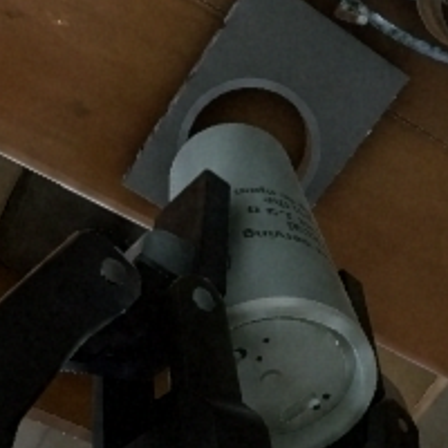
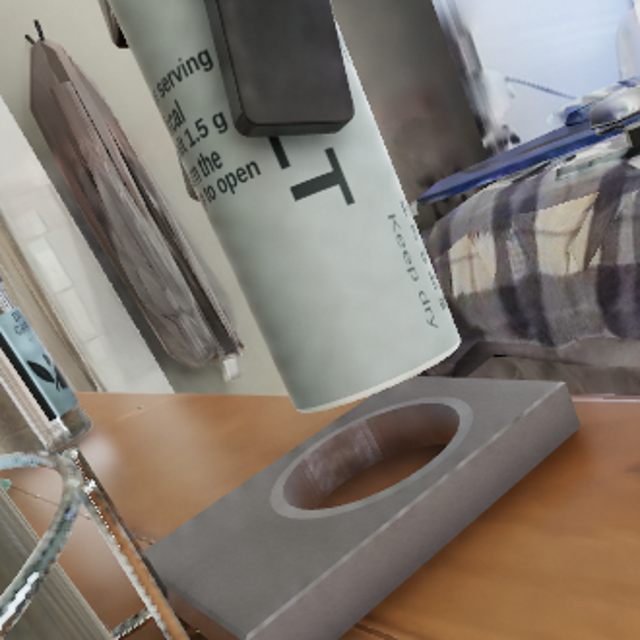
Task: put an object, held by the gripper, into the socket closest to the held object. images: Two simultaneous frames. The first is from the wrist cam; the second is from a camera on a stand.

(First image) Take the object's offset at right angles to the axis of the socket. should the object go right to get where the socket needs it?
yes
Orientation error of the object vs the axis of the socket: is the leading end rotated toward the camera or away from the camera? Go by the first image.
toward
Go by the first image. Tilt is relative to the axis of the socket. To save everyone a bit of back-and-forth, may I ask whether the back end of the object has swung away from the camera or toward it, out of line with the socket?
Away
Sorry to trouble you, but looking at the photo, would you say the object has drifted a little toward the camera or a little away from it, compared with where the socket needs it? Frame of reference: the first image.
away
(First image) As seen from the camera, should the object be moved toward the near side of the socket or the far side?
near
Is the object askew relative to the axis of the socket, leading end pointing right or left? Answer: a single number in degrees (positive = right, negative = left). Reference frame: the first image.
0
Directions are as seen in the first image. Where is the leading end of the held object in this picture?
(231, 178)
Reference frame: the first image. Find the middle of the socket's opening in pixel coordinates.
(249, 150)
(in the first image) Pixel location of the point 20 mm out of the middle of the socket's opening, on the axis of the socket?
(254, 165)
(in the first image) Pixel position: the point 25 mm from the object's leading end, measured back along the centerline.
(238, 215)
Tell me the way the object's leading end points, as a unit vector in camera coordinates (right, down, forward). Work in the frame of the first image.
[-0.08, -0.44, 0.89]
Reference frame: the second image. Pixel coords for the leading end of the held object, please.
(379, 377)
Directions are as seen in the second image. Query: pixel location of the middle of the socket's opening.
(370, 452)
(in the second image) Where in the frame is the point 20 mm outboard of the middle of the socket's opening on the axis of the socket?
(334, 377)
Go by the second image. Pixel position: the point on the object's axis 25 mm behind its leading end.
(335, 274)
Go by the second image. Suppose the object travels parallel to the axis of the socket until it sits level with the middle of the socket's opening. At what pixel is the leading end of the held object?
(405, 432)
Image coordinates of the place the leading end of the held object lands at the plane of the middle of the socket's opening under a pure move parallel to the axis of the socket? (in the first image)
(228, 166)
